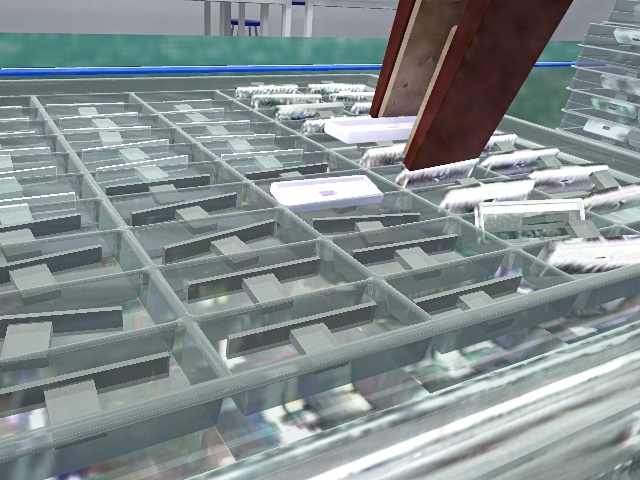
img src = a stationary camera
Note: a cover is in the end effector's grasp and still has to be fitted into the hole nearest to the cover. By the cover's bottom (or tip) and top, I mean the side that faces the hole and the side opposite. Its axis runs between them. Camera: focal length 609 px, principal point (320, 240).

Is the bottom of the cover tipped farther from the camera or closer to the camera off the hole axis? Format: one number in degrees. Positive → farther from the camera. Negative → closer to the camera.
0
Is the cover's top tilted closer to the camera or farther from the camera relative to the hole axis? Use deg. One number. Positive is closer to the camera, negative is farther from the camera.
0
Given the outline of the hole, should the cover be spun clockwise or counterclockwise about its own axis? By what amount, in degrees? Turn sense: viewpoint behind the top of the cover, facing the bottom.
Counterclockwise, 1 degree
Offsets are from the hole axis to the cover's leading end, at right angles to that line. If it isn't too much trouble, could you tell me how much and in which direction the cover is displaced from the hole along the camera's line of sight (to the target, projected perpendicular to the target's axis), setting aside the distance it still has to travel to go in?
2 mm away from the camera
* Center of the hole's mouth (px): (369, 211)
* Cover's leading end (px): (391, 134)
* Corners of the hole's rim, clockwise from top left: (287, 207), (404, 191), (449, 215), (326, 236)
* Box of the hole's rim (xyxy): [287, 191, 449, 236]
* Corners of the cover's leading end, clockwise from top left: (322, 132), (429, 125), (456, 136), (346, 144)
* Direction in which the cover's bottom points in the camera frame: [-0.08, 0.91, 0.40]
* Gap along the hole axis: 22 mm
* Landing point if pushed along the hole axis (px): (381, 210)
